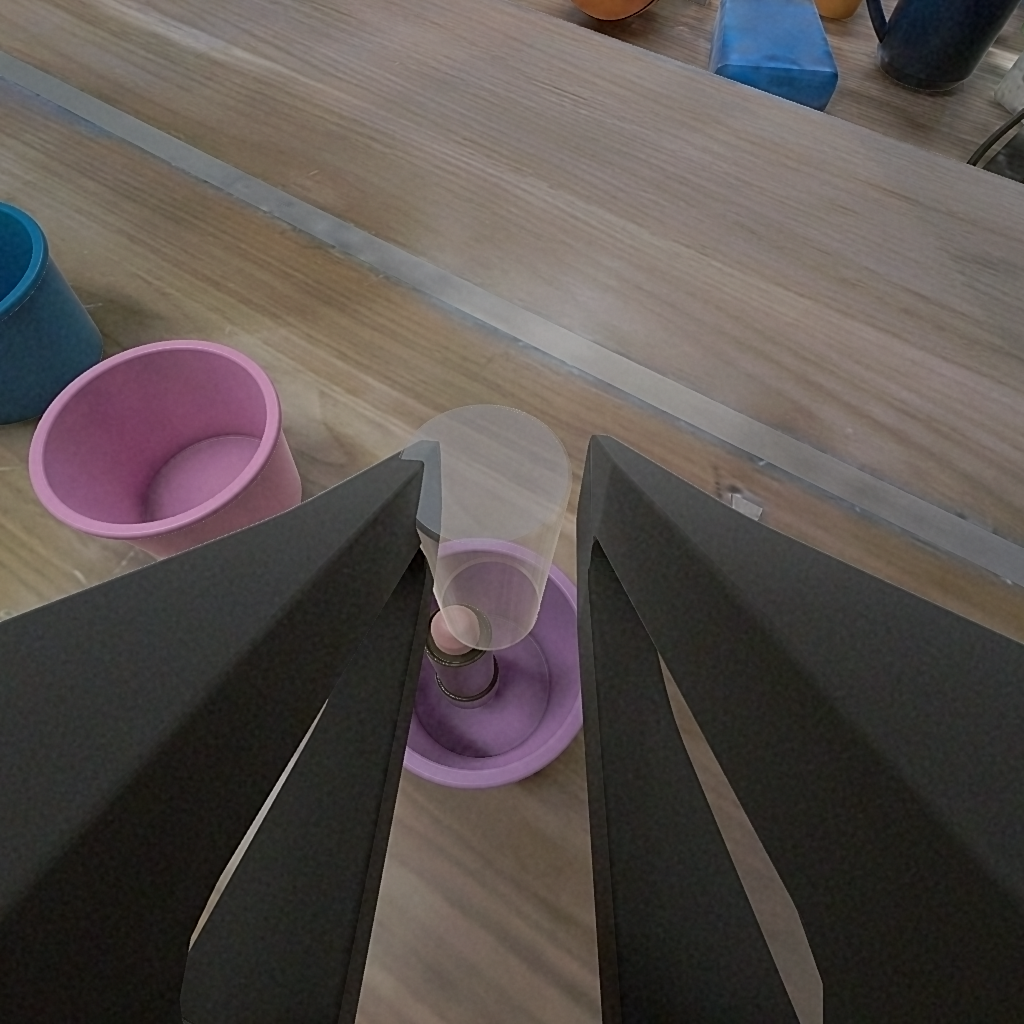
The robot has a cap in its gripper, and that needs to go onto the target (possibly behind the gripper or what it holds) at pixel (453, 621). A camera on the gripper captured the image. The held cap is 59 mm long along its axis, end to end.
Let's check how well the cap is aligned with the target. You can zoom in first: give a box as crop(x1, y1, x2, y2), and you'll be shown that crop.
crop(400, 520, 590, 710)
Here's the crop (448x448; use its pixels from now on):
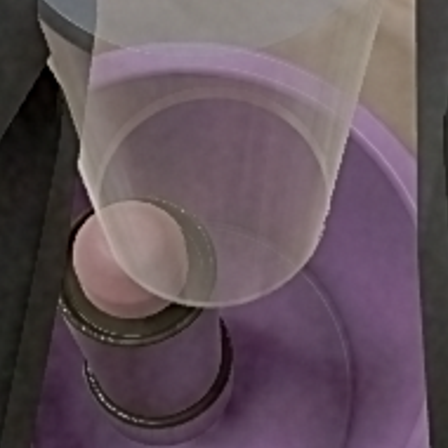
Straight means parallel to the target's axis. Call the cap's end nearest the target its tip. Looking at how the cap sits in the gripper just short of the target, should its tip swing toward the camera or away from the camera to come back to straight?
Its tip should swing 3° toward the camera.
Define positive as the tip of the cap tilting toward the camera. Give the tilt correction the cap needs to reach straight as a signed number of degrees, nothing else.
3
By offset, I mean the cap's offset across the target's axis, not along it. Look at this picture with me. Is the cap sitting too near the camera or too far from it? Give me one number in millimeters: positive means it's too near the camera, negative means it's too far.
-1 mm
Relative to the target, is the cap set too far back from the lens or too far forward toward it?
Too far back from the lens, 1 mm.
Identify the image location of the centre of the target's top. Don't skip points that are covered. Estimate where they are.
[126, 239]
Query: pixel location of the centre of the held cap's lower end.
[213, 198]
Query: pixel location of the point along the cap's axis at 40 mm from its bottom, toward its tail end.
[214, 31]
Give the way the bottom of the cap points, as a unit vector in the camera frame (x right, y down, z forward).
[-0.04, 0.41, 0.91]
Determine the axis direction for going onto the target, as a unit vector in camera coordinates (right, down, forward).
[-0.03, 0.45, 0.89]
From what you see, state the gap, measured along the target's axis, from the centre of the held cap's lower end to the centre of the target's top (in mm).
4 mm
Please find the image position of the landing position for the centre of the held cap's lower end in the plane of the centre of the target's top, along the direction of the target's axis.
[213, 212]
